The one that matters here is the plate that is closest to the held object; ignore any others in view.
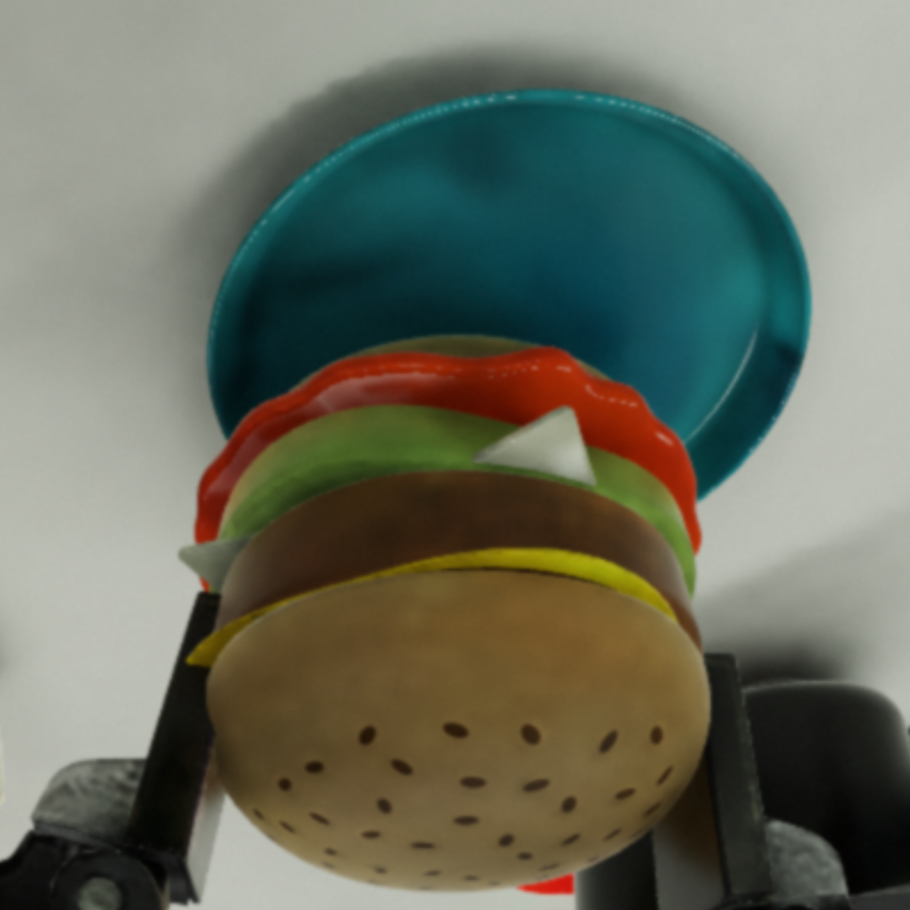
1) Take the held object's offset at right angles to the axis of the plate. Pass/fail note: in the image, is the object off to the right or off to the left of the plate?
Off to the left
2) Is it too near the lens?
No
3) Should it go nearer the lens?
Yes
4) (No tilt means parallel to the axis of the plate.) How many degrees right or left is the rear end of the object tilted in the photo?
2.2° left.
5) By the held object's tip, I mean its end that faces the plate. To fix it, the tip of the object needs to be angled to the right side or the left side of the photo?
It needs to be angled to the left side.
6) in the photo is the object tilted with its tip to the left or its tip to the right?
right
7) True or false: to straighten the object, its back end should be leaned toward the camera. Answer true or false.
false
